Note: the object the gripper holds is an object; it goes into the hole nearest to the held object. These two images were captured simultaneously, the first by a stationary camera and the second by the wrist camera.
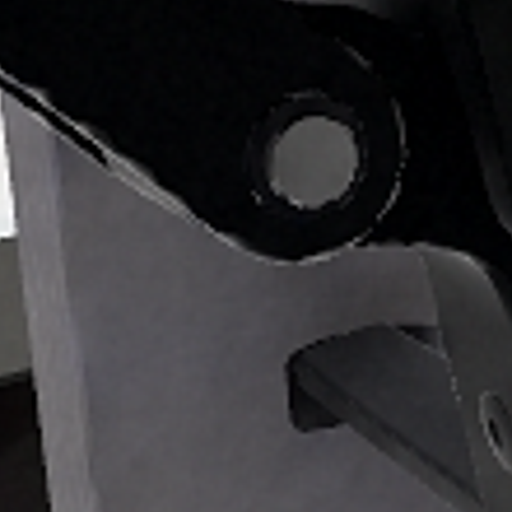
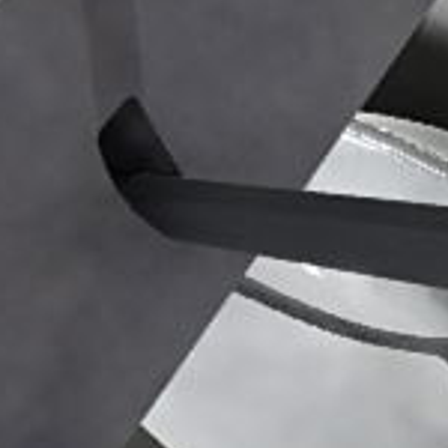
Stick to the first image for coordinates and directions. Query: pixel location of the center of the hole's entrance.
[370, 373]
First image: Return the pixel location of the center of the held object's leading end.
[339, 351]
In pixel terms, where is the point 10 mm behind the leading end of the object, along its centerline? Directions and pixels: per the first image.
[385, 382]
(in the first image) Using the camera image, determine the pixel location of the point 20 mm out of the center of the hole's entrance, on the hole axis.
[434, 468]
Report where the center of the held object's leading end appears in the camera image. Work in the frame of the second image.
[147, 206]
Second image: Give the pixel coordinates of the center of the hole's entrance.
[138, 162]
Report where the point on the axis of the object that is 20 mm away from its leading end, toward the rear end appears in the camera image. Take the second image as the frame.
[267, 225]
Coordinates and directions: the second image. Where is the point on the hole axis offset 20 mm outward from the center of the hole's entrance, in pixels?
[279, 183]
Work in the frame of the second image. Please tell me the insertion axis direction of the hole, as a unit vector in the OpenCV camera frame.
[-0.83, -0.04, 0.55]
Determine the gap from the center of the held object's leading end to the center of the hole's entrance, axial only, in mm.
2 mm
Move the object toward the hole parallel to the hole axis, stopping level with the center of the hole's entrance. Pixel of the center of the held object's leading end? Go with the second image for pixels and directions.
[131, 204]
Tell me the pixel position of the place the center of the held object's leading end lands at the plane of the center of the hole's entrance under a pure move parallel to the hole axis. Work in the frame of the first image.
[332, 340]
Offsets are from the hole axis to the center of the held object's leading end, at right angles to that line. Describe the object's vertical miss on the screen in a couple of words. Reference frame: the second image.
Too far down
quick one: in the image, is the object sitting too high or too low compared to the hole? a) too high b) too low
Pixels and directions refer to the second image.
b
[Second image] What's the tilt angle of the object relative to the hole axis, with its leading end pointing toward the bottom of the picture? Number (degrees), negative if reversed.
0.7
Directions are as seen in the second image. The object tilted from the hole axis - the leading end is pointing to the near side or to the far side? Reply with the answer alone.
Far side
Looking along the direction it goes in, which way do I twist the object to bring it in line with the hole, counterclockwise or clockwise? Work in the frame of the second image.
Twist it 9.0° clockwise.
